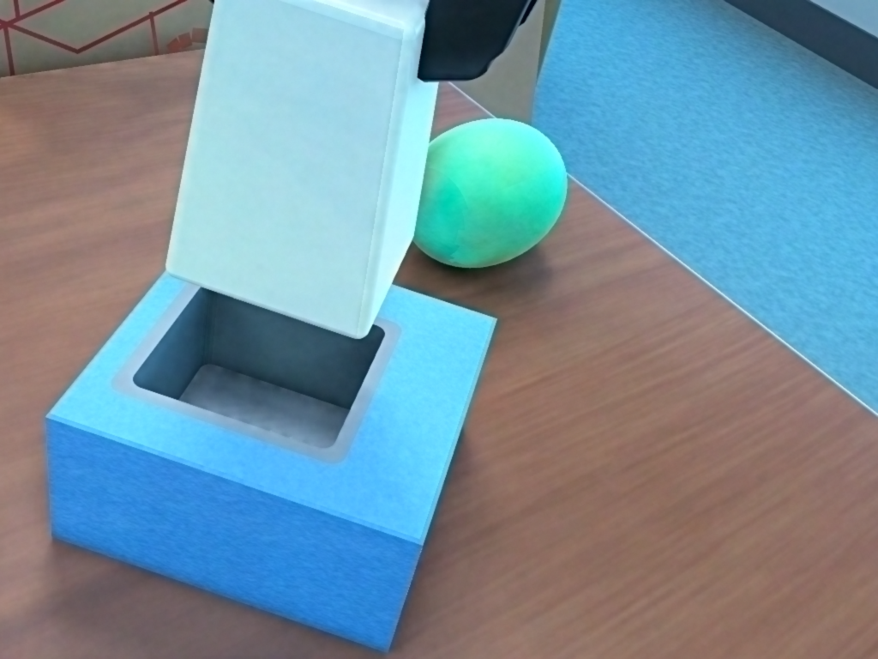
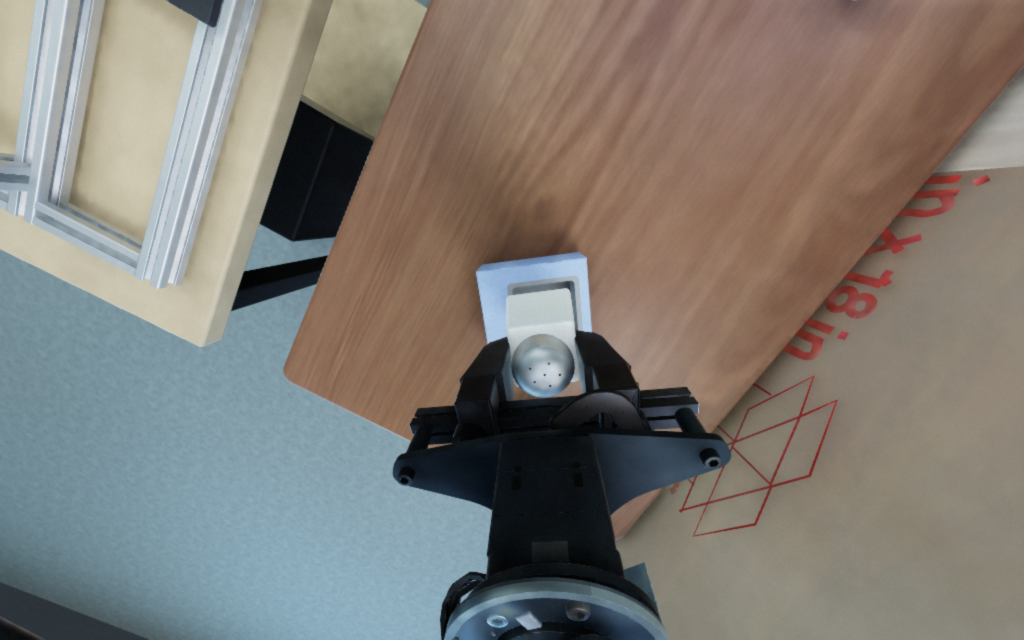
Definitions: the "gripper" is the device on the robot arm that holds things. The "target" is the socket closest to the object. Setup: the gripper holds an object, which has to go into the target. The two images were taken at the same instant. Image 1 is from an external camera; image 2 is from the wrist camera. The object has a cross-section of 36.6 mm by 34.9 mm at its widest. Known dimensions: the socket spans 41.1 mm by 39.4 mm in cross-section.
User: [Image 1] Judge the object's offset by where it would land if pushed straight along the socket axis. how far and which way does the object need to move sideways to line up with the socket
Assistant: 3 mm left
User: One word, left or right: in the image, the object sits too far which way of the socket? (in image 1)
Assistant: right
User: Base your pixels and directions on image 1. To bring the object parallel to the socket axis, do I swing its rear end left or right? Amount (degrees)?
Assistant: left, 1°
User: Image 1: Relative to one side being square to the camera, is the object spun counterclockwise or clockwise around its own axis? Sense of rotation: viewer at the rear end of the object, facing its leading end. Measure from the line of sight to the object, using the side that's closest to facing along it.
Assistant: clockwise
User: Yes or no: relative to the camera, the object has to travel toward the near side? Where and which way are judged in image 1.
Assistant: No
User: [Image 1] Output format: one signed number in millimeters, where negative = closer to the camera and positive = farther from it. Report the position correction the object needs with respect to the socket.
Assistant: 5
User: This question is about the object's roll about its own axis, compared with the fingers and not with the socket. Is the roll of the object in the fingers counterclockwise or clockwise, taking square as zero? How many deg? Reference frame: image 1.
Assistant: counterclockwise, 1°
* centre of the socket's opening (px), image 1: (266, 354)
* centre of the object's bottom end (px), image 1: (296, 255)
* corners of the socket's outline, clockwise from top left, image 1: (212, 271), (387, 329), (330, 451), (127, 383)
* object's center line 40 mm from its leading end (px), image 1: (330, 57)
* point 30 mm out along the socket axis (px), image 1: (283, 236)
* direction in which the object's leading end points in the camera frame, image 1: [-0.22, 0.73, 0.64]
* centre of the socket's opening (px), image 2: (545, 312)
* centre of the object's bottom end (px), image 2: (540, 320)
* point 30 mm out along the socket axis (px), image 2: (548, 326)
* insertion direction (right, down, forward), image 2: [0.04, -0.29, 0.96]
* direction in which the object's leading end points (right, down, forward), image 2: [0.06, -0.28, 0.96]
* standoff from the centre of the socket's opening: 30 mm
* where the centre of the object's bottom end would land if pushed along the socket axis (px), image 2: (539, 307)
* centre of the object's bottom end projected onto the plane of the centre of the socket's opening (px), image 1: (278, 373)
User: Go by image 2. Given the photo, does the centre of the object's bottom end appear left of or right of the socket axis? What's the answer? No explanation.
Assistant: left
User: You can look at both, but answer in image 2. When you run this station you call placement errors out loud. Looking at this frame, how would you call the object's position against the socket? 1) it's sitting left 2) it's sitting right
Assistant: 1
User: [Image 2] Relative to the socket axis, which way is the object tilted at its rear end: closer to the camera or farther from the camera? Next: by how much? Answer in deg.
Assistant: closer, 1°
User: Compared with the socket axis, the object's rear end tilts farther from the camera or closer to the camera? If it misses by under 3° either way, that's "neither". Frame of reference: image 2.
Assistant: neither
